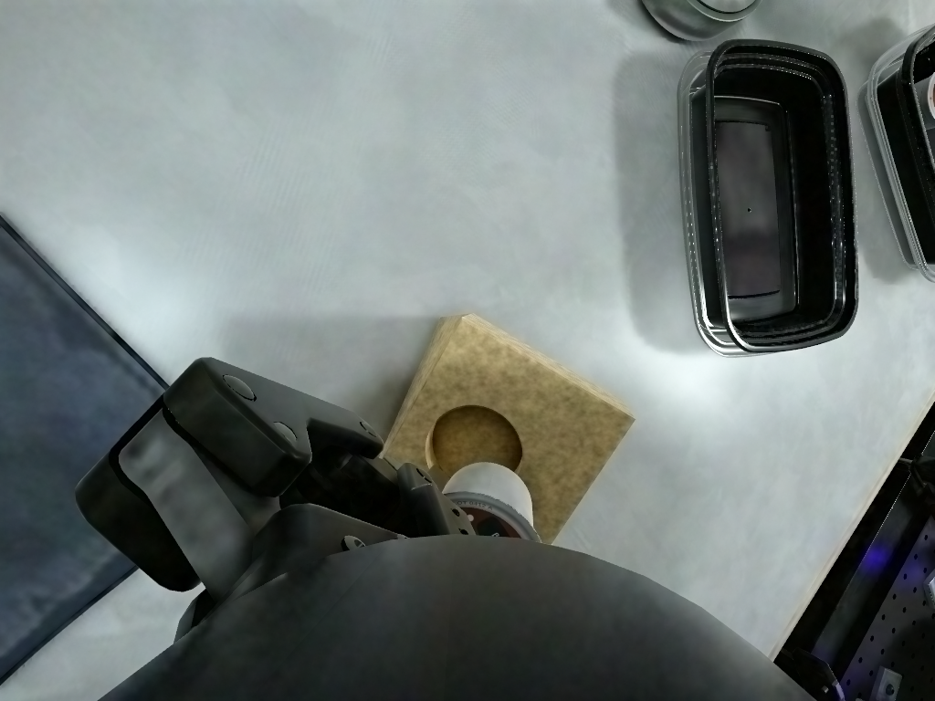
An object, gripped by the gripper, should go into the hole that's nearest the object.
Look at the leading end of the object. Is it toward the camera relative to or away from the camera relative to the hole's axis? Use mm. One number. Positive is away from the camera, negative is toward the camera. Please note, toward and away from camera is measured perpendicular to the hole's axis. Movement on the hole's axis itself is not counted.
11.4
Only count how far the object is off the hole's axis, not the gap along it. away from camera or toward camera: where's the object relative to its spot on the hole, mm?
away from camera, 11.4 mm
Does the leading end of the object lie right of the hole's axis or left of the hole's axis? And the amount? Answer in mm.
12.7 mm right
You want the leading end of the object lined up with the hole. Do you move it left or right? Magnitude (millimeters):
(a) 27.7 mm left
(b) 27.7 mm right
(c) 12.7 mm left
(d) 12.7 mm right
c
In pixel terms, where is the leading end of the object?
(487, 503)
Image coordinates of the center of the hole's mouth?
(473, 453)
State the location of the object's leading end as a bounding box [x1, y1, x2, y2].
[444, 461, 532, 545]
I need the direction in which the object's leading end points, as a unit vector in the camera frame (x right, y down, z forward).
[0.17, -0.14, 0.97]
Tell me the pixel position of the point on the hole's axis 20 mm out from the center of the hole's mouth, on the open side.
(466, 469)
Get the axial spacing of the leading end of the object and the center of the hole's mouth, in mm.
19.1
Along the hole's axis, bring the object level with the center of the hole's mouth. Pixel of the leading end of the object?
(492, 485)
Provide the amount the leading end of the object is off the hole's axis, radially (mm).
17.1
